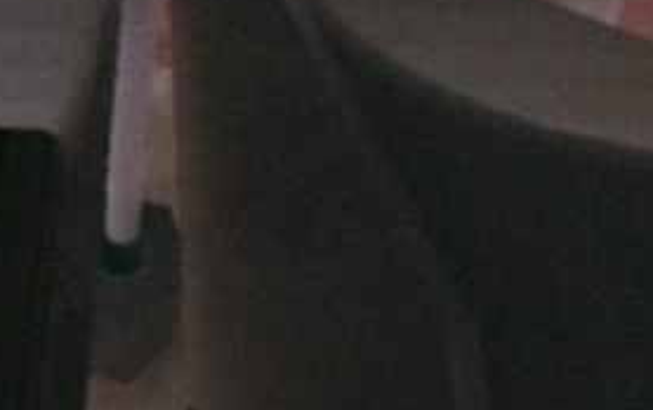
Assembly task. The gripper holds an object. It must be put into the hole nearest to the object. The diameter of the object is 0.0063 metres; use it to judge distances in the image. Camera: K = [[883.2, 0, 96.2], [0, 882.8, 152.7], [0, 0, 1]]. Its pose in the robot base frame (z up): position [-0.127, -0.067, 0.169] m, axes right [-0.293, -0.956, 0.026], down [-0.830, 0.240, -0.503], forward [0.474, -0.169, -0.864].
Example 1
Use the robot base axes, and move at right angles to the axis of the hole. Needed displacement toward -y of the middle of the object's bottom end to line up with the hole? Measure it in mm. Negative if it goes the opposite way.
0

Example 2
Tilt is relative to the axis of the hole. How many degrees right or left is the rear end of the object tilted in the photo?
2° left.

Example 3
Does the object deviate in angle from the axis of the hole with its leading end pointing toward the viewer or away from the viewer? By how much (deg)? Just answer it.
Toward, 10°

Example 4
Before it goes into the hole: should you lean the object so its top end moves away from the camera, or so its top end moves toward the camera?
toward

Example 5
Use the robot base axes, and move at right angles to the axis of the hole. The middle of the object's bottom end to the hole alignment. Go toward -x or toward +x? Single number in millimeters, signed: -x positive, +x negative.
2

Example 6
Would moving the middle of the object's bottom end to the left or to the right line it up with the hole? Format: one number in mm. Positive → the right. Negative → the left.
0

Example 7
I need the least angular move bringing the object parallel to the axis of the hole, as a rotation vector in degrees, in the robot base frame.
[-3, -9, 0]

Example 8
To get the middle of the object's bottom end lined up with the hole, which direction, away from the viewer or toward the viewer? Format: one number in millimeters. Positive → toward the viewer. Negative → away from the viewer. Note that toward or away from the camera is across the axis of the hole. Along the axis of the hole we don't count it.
2

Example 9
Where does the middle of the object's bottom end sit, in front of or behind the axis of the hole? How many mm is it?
Behind, 2 mm

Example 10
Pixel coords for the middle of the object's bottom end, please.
(121,236)

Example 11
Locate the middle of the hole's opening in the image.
(121,251)

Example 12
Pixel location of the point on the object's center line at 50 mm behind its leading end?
(135,50)

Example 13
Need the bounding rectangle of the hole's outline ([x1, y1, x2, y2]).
[95, 227, 147, 276]

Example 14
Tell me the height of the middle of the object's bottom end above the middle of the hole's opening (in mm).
3 mm

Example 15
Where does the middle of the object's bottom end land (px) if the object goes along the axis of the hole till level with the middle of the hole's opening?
(120,243)

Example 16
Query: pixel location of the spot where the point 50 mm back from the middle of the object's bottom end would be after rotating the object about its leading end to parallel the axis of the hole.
(138,94)
